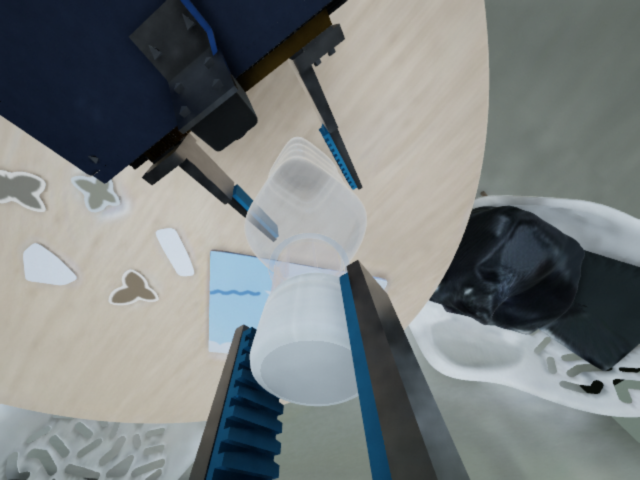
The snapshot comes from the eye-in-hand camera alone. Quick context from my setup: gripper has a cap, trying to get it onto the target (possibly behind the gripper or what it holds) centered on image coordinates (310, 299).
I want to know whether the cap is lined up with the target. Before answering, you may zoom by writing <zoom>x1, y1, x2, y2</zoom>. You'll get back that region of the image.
<zoom>210, 200, 410, 400</zoom>
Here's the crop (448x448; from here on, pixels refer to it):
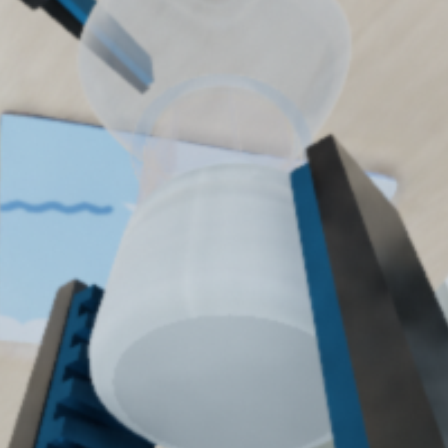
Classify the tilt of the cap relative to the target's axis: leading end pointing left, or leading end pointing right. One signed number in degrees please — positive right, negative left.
6
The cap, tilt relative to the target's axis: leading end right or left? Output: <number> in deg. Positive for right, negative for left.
6
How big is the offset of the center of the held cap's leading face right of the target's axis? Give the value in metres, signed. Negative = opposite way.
0.002
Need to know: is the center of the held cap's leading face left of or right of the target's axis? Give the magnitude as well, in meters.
right, 0.002 m
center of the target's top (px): (226, 221)
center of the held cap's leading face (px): (240, 244)
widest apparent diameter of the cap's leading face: 218 px
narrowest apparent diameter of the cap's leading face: 159 px
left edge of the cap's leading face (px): (132, 246)
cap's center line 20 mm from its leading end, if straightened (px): (253, 376)
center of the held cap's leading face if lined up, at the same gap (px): (227, 245)
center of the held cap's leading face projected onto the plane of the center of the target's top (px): (237, 220)
